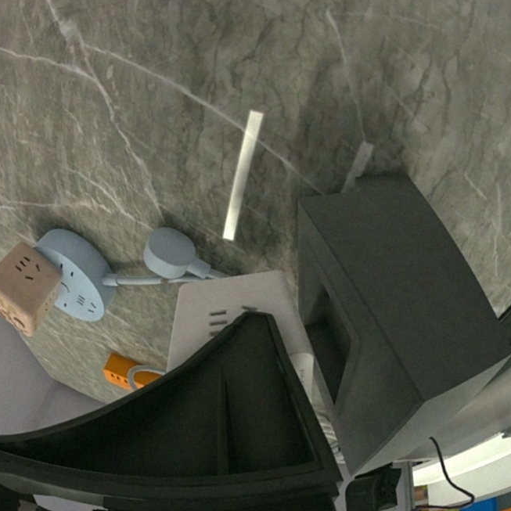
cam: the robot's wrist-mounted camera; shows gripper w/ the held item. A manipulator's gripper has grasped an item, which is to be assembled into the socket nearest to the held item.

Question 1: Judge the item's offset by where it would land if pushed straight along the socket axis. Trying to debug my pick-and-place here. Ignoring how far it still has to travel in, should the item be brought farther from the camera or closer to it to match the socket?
Closer

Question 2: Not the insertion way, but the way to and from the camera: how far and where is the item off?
6.4 mm too far from the camera

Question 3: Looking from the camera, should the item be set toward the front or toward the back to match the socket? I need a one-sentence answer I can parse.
It should be set toward the front.

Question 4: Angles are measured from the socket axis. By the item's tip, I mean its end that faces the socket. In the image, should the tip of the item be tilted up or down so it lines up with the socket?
up

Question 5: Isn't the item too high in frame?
No

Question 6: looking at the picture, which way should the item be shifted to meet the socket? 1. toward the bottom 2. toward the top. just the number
2

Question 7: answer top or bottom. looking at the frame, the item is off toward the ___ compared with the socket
bottom
